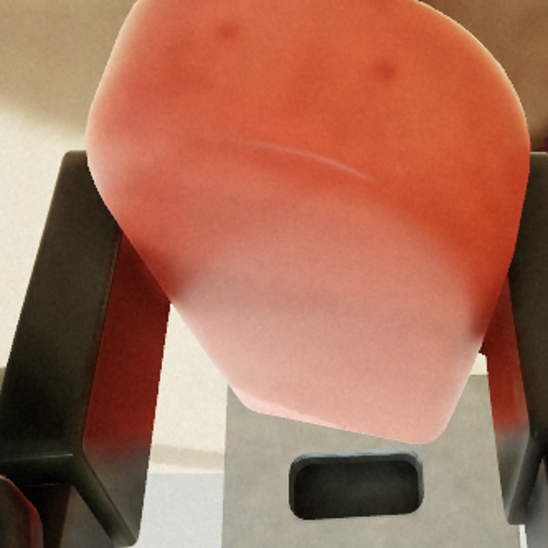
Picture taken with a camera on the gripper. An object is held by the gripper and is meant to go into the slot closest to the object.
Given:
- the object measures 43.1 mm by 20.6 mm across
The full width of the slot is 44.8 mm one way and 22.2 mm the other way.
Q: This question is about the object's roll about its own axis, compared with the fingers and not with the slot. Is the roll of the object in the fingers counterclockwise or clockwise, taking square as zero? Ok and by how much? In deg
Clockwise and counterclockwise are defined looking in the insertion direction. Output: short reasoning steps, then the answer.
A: Across its leading end, its midline runs from (242, 356) to (452, 400)
Square in the fingers, that would run from (238, 383) to (454, 374)
So it's rolled about 14° clockwise
=> clockwise, 14°
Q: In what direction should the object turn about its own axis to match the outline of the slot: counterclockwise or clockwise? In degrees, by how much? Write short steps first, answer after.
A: Across its leading end, its midline runs from (242, 356) to (452, 400)
Matched to the slot, that would run from (238, 382) to (454, 375)
So it's rolled about 14° clockwise
=> counterclockwise, 14°
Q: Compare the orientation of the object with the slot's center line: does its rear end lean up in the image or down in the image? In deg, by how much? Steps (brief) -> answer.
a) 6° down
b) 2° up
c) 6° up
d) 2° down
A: Leading end at (348, 378)
50 mm back along its center line: (339, 307)
If it were straight, that would be at (344, 295)
The difference has a component of 12.6 px down in the image
At about 6.38 px/mm, that's 12.6 / 6.38 = 2.0 mm
Its rear end leans asin(2.0 / 50) = 2° that way, so its leading end points up in the image
=> d
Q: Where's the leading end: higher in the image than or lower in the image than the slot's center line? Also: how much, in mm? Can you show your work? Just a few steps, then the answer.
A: Leading end at (348, 378), slot at (357, 483)
Gap along the axis ≈ 125.1 mm
Pushed straight in, it lands at (352, 470)
Its miss has a component of 13.2 px up in the image
Scale that way ≈ 2.99 px/mm
Offset = 13.2 / 2.99 = 4.4 mm
=> higher, 4.4 mm
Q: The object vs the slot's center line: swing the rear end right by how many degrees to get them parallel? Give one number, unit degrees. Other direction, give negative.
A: 1
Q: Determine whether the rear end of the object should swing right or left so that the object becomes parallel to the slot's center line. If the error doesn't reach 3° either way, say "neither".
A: neither
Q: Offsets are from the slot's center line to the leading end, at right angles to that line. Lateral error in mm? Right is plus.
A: -1.8 mm
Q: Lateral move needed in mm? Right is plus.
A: 1.8 mm
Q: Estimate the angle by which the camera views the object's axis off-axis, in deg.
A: 12°
